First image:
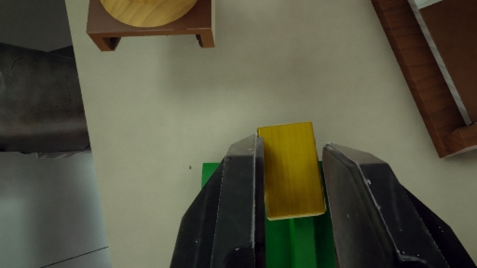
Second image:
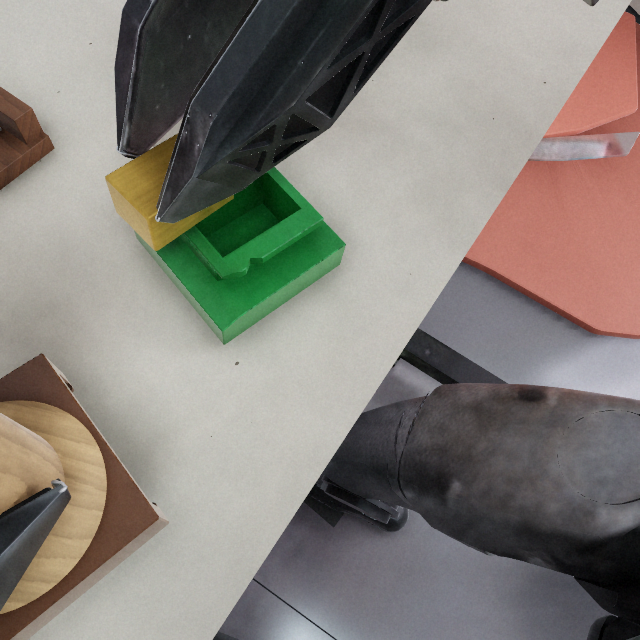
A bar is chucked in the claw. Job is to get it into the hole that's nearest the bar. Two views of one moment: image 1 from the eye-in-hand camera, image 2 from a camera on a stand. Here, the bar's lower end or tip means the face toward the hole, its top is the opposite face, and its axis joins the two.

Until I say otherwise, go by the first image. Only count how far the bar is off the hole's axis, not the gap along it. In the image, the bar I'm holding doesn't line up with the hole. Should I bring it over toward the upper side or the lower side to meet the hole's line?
lower
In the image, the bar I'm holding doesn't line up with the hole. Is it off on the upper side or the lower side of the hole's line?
upper
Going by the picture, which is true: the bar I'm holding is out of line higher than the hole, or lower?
higher
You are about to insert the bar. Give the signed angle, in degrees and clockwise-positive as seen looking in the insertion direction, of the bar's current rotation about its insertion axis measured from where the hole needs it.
-5°
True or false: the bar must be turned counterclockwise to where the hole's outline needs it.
False
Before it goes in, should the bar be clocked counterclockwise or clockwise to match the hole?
clockwise
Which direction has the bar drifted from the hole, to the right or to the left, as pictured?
It has drifted to the right.
